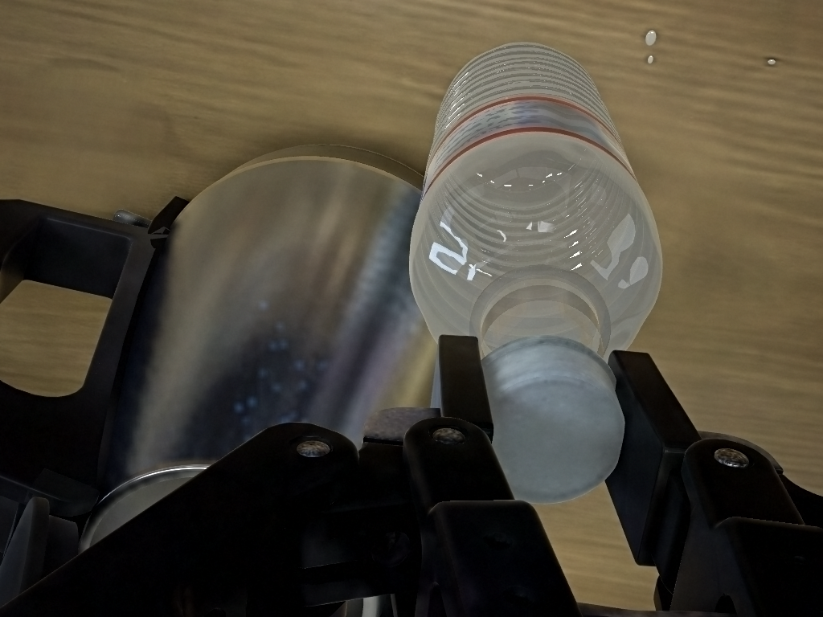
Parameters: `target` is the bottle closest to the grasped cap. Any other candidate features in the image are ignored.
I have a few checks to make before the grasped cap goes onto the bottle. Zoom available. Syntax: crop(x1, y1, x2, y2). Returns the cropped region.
crop(370, 190, 690, 510)
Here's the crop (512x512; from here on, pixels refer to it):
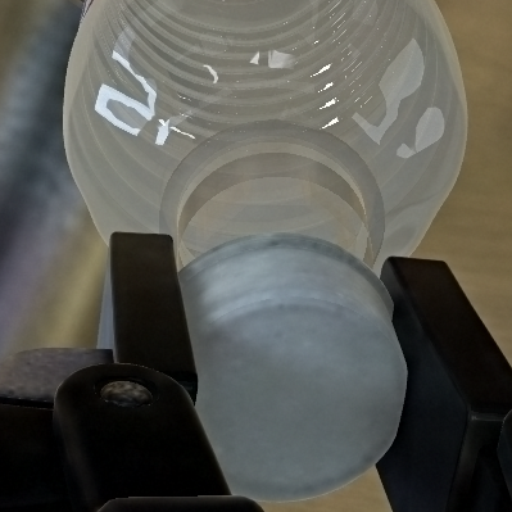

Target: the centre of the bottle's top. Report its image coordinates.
(274, 265)

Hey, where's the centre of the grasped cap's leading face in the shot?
(270, 345)

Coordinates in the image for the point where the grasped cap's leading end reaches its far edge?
(280, 451)

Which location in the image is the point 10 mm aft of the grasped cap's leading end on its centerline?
(283, 394)

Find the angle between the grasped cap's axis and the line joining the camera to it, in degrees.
32

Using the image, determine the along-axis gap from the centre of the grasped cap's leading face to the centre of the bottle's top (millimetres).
25

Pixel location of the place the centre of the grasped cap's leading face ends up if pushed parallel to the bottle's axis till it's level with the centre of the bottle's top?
(262, 240)

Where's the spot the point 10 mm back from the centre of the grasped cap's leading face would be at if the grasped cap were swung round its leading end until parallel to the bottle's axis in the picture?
(274, 395)

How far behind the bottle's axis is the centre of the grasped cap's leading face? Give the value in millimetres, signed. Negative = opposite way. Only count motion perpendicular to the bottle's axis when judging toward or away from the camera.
-4

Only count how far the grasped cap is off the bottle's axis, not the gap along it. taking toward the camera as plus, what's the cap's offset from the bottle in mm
+4 mm

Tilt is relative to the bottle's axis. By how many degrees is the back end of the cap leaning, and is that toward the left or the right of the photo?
5°, toward the right.

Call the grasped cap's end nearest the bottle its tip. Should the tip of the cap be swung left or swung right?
It should be swung right.

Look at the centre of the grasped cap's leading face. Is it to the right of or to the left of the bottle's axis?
Left

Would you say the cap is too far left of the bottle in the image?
Yes
